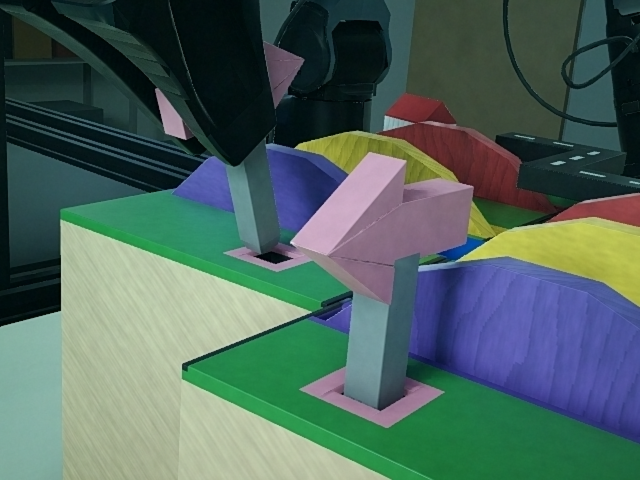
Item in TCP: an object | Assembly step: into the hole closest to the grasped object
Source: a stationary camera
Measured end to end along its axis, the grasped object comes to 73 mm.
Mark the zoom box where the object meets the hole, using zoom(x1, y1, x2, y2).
zoom(190, 150, 320, 280)
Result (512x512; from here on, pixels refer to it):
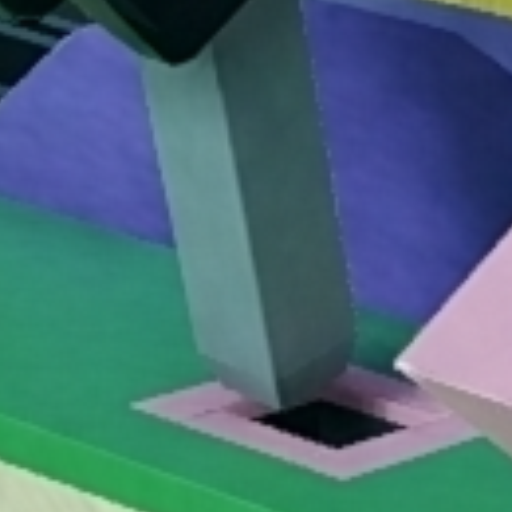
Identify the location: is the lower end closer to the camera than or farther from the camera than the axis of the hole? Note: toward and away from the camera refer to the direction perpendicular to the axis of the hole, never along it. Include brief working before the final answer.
Lower end at [285, 381], hole at [329, 413]
Gap along the axis ≈ 1.7 mm
Pushed straight in, it lands at [284, 400]
Its miss has a component of 10.1 px farther from the camera
Scale that way ≈ 3.62 px/mm
Offset = 10.1 / 3.62 = 2.8 mm
Final answer: Farther
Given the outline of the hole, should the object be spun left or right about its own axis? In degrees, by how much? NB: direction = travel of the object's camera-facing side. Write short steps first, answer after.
Across its lower end, its midline runs from [249, 403] to [320, 358]
Matched to the hole, that would run from [252, 405] to [317, 357]
So it's rolled about 5° left
Final answer: 5 deg right
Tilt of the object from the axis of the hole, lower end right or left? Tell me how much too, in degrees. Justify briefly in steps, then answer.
Lower end at [285, 381]
30 mm back along its center line: [226, 64]
If it were straight, that would be at [307, 35]
The difference has a component of 77.5 px left
At about 12.29 px/mm, that's 77.5 / 12.29 = 6.3 mm
Its back end leans asin(6.3 / 30) = 12° that way, so its lower end points right
Final answer: 12 deg right
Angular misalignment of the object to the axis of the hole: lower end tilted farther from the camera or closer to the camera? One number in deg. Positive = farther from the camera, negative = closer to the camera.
14
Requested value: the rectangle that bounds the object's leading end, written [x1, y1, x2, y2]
[215, 345, 355, 418]
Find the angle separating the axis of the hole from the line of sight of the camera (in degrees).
72
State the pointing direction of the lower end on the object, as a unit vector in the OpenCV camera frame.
[0.13, 0.85, 0.51]
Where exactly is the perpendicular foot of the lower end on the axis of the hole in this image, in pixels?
[330, 393]
